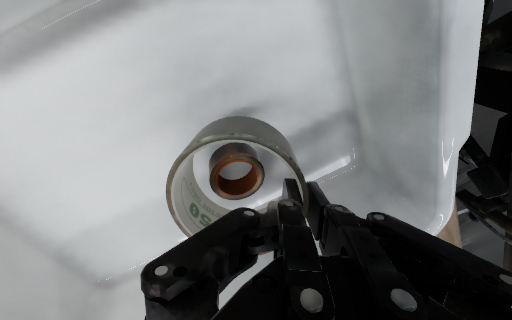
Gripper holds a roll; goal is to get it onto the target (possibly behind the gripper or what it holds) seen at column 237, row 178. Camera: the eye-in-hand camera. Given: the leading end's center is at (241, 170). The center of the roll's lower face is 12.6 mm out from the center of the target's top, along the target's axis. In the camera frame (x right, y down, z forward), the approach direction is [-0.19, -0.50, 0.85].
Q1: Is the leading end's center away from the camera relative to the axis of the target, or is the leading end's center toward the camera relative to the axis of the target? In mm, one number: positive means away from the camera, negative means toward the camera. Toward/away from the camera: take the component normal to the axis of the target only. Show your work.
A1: Leading end at (241, 170), target at (237, 178)
Gap along the axis ≈ 12.6 mm
Pushed straight on, it lands at (239, 162)
Its miss has a component of 15.5 px toward the camera
Scale that way ≈ 0.99 px/mm
Offset = 15.5 / 0.99 = 15.7 mm
Answer: -15.7

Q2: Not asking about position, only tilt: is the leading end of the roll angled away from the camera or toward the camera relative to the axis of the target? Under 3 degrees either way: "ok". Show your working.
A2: Leading end at (241, 170)
30 mm back along its center line: (239, 188)
If it were straight, that would be at (248, 193)
The difference has a component of 6.5 px toward the camera
At about 1.17 px/mm, that's 6.5 / 1.17 = 5.6 mm
Its rear end leans asin(5.6 / 30) = 11° that way, so its leading end points away from the camera
Answer: Away

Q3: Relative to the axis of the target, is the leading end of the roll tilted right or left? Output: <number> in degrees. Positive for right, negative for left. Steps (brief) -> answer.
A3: Leading end at (241, 170)
30 mm back along its center line: (239, 188)
If it were straight, that would be at (248, 193)
The difference has a component of 7.3 px left
At about 1.48 px/mm, that's 7.3 / 1.48 = 4.9 mm
Its rear end leans asin(4.9 / 30) = 9° that way, so its leading end points right
Answer: 9

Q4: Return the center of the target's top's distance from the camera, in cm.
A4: 21.4 cm

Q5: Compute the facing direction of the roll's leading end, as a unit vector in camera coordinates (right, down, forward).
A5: [0.00, -0.37, 0.93]
